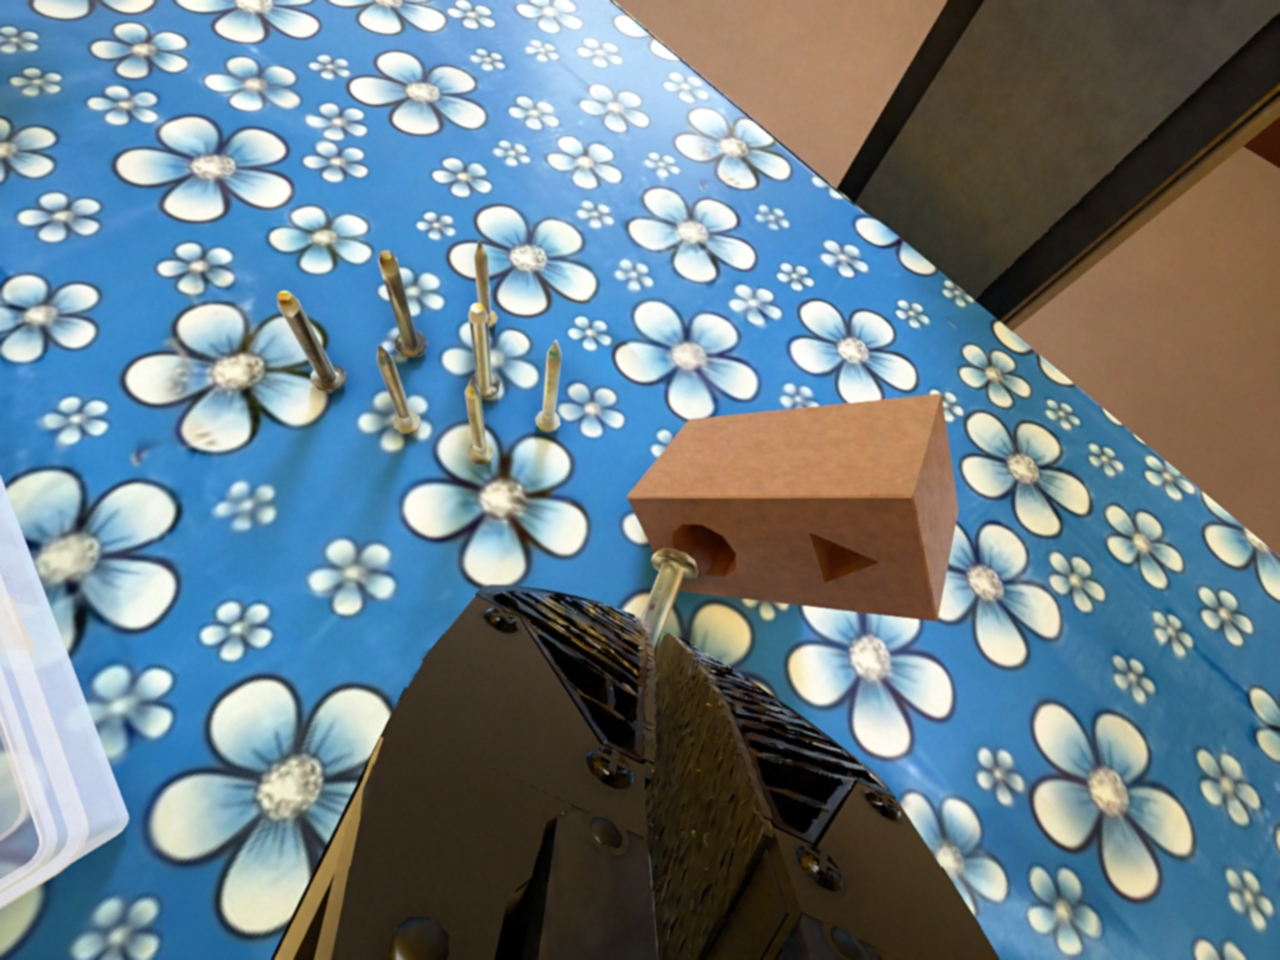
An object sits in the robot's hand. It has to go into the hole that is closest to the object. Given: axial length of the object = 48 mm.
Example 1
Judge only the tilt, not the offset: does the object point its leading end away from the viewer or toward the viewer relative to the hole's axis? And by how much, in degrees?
toward, 9°
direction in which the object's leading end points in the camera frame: [0.36, -0.76, 0.53]
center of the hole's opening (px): (703, 550)

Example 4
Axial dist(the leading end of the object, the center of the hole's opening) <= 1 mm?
yes
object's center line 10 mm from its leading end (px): (664, 592)

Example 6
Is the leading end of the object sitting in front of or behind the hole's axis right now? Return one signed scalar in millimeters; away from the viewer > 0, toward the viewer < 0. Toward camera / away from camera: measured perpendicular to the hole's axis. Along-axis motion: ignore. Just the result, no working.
6.0

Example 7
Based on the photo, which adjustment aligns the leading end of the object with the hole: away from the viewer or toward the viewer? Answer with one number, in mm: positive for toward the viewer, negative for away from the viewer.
6.0
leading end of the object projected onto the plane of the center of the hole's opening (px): (679, 554)
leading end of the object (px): (678, 556)

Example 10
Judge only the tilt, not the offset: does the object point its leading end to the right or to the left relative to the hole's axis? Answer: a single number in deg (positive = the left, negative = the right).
10

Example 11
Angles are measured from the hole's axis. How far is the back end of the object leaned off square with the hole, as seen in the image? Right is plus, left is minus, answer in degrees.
10°
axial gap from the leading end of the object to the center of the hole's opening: 0.9 mm
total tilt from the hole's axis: 14°
